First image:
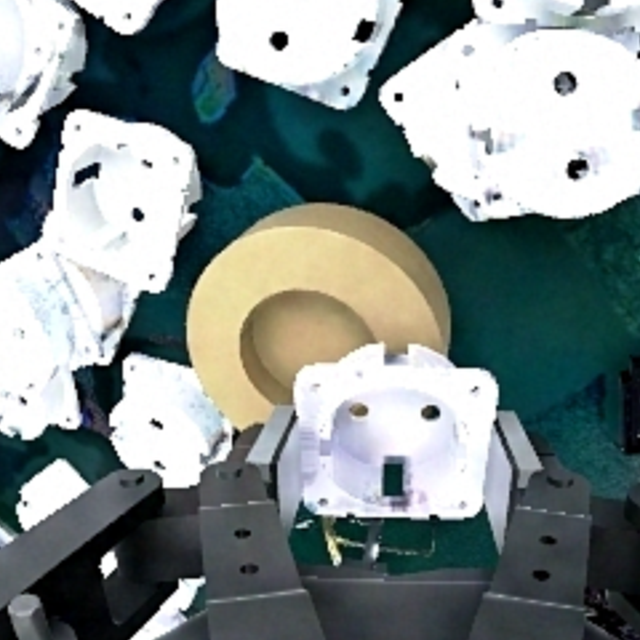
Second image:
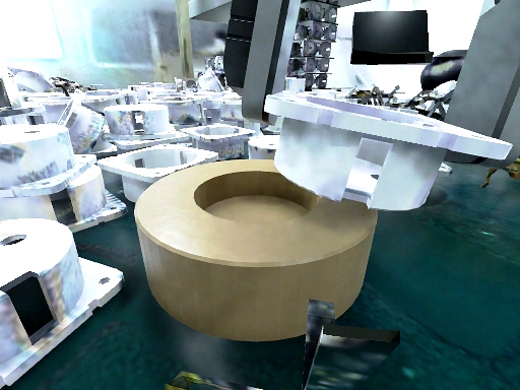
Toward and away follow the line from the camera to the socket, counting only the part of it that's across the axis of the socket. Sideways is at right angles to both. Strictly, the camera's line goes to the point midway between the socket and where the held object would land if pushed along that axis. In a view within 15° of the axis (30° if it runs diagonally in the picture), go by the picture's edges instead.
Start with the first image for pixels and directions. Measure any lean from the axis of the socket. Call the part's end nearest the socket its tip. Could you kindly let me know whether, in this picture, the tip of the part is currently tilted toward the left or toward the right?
The tip is tilted toward the left.
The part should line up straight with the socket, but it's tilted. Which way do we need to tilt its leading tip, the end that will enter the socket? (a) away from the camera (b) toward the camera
b
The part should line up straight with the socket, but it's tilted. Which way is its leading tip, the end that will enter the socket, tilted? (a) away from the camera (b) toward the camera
a
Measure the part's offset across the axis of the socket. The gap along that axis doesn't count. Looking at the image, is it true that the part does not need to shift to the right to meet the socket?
Yes
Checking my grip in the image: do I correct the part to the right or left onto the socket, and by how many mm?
Left, 27.7 mm
